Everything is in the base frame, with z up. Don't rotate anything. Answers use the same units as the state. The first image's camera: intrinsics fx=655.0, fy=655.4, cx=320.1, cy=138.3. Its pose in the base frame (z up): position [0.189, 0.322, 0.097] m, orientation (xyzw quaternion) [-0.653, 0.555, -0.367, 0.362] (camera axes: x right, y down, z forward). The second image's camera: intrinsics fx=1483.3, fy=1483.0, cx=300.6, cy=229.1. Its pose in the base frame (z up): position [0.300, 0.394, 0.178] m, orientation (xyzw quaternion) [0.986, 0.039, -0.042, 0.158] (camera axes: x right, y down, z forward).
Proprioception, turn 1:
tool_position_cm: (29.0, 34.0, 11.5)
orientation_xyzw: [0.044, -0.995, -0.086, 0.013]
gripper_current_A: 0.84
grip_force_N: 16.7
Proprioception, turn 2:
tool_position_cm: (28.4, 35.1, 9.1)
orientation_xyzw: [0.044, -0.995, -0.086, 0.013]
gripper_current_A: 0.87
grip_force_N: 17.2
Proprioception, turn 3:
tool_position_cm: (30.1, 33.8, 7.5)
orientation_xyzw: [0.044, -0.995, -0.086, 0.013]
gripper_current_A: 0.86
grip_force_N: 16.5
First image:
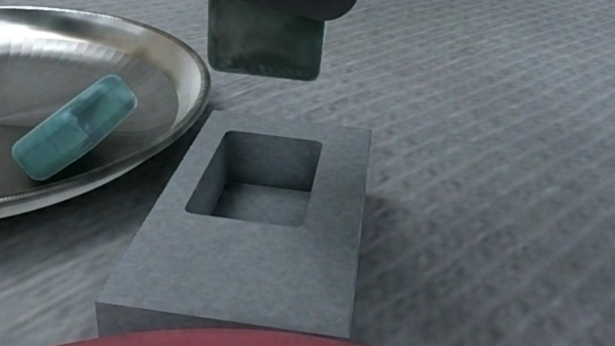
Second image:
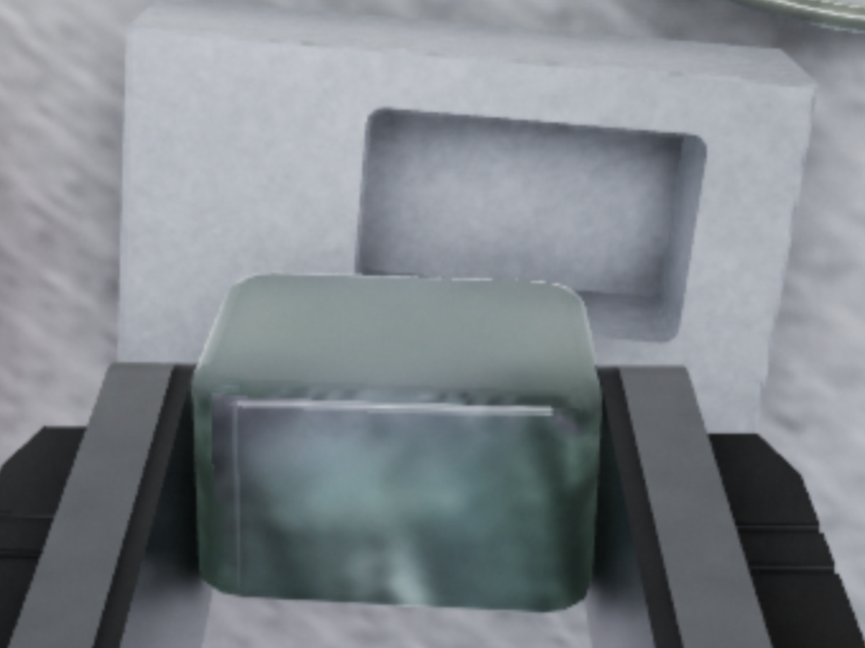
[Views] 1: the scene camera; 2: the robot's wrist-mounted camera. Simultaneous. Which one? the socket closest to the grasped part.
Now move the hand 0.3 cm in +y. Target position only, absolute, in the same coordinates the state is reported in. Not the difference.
(30.1, 34.1, 7.5)
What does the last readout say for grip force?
16.5 N
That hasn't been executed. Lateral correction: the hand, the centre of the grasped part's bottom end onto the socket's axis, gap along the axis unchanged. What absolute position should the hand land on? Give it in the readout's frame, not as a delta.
(31.3, 34.2, 7.5)
